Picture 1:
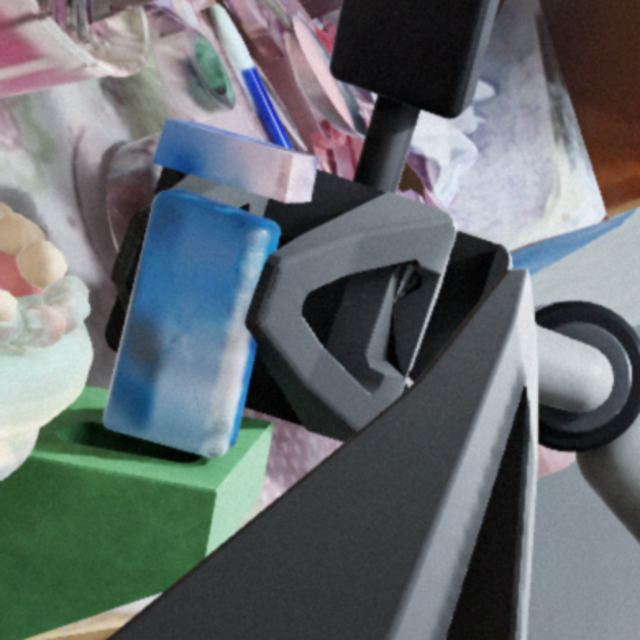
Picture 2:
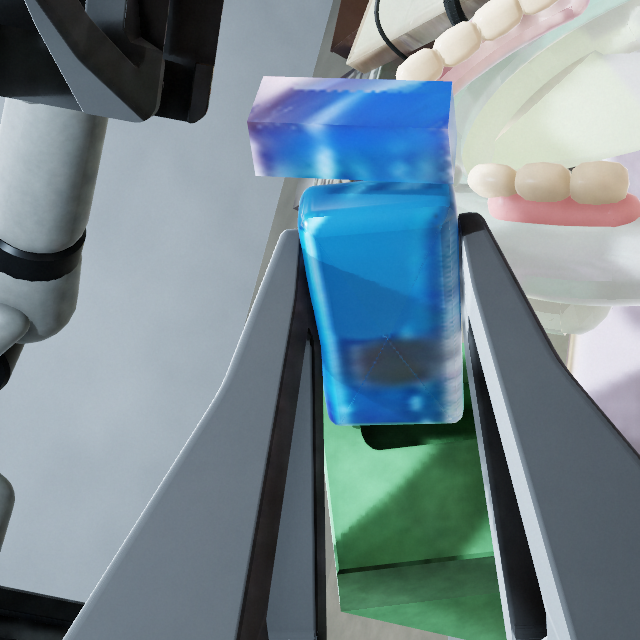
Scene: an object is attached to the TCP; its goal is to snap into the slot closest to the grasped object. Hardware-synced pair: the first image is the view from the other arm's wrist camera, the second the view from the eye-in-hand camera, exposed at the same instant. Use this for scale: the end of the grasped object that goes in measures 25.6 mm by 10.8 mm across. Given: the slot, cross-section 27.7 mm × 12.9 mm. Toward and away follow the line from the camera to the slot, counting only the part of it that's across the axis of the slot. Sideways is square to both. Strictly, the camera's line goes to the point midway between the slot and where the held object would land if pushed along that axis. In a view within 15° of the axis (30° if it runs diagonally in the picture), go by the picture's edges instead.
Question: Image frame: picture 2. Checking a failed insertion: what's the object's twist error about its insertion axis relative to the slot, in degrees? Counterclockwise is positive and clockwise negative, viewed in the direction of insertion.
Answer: -8°
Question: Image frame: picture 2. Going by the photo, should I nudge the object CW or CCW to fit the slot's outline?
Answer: Nudge it 8° CCW.
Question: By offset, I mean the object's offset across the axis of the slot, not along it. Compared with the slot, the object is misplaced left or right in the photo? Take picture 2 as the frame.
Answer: Left
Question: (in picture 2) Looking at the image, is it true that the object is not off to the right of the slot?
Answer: Yes
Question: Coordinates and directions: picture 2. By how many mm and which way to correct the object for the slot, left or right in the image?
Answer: 6.9 mm right
